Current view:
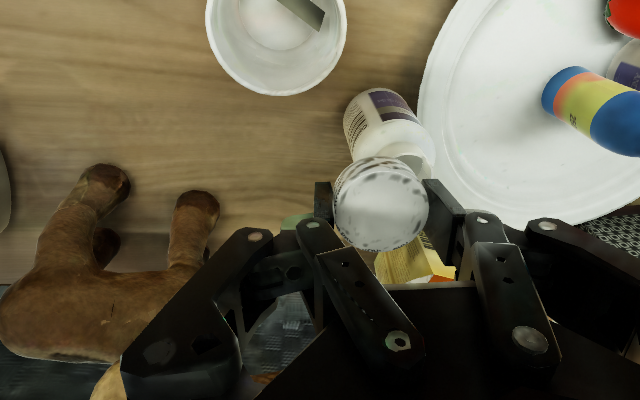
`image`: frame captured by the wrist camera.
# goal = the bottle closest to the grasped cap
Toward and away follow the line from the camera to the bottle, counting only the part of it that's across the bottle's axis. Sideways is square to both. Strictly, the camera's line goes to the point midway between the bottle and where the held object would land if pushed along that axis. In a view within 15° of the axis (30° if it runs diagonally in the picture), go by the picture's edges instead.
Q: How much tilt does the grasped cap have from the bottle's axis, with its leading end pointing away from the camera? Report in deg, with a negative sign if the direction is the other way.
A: 9

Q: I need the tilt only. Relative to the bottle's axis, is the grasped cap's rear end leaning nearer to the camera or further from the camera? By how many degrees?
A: Nearer, 9 degrees

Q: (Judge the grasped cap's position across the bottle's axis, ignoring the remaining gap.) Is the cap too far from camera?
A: No
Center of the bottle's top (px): x=404, y=179
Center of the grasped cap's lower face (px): x=375, y=195
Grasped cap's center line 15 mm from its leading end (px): x=380, y=210
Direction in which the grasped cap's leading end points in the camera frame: [-0.02, -0.43, 0.90]

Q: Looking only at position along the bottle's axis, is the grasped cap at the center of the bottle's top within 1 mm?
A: No
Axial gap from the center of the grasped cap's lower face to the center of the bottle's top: 27 mm
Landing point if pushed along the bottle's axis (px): x=365, y=166
